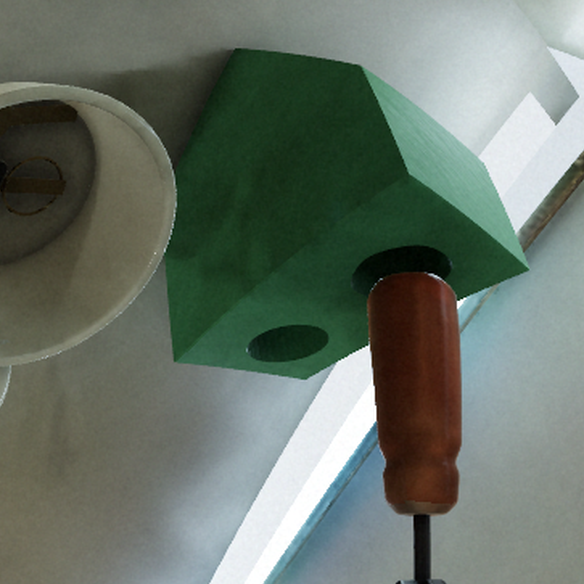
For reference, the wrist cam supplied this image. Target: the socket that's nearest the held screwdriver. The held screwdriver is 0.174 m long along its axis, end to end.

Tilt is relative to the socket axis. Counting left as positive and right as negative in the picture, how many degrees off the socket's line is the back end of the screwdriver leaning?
9°
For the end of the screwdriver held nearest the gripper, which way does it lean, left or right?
left
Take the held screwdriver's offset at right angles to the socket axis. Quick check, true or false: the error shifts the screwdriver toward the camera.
False
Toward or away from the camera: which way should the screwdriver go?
Toward the camera
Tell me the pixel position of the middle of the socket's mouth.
(401, 274)
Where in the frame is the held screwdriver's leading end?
(410, 290)
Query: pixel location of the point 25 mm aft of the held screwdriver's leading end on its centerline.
(415, 347)
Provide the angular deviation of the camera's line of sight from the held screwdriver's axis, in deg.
60
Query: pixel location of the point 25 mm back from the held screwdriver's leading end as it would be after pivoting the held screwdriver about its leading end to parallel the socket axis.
(426, 346)
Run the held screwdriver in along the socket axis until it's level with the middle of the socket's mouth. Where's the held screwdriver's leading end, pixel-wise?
(408, 281)
